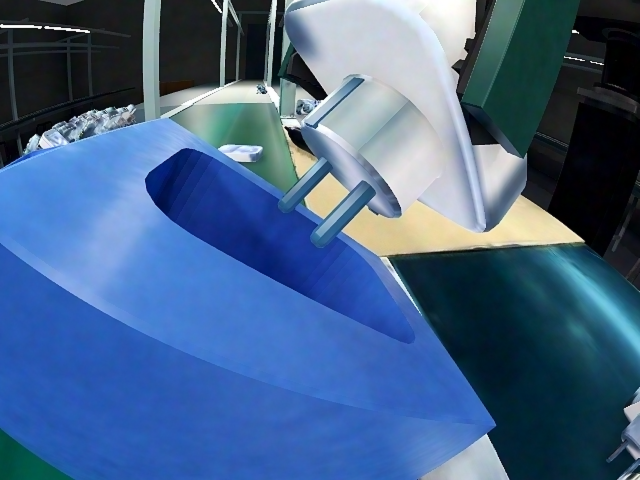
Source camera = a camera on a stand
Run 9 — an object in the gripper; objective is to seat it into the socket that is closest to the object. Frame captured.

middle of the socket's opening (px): [295, 237]
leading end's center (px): [295, 225]
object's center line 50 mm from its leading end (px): [418, 101]
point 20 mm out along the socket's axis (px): [340, 181]
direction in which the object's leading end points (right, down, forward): [-0.69, 0.72, 0.01]
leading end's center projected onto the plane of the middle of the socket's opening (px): [286, 238]

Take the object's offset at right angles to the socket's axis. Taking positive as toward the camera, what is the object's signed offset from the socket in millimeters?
+6.0 mm

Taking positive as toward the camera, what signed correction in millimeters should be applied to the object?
-6.0 mm

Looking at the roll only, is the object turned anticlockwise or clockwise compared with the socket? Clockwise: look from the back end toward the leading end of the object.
anticlockwise

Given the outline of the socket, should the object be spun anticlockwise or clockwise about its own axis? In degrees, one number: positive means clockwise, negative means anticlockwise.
+18.9

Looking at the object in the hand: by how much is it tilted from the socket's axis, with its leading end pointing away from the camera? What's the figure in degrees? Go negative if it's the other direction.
-13.0

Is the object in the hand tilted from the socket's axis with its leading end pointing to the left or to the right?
left

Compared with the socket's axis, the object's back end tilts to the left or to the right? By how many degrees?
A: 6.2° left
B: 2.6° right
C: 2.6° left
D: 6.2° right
D
